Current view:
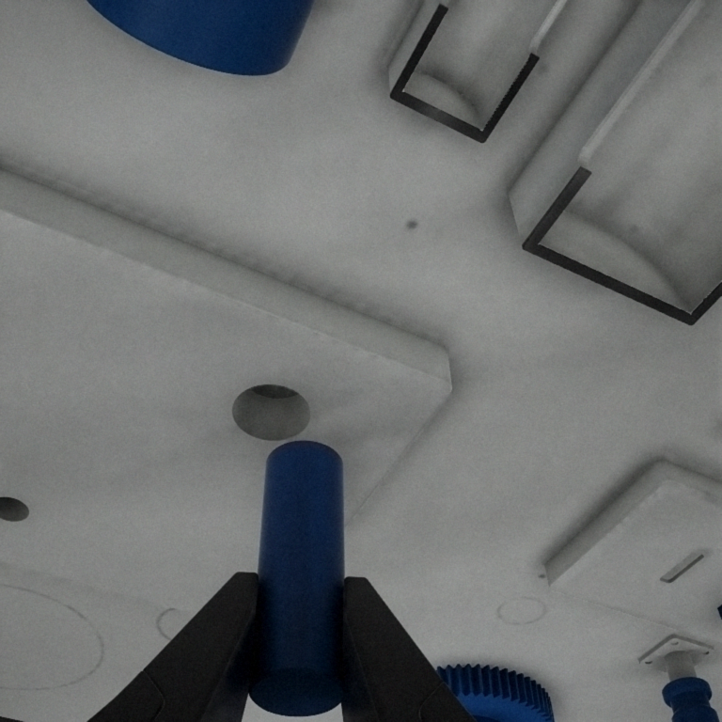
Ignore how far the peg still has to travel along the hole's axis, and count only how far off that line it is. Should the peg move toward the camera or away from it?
toward

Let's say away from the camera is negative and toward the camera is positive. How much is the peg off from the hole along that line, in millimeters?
-1 mm

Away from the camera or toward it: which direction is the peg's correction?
Toward the camera.

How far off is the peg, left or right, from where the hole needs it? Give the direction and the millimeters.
8 mm right
